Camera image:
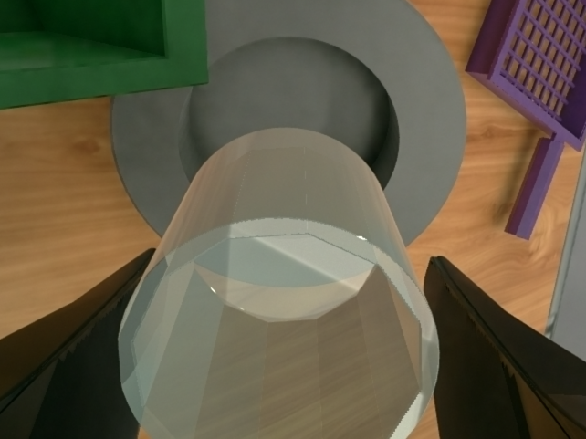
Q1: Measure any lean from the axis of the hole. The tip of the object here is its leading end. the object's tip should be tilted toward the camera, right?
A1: yes
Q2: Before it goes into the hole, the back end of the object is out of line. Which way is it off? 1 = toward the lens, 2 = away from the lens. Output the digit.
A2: 1
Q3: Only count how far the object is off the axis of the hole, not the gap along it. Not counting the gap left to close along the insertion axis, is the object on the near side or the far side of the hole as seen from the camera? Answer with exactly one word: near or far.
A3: far
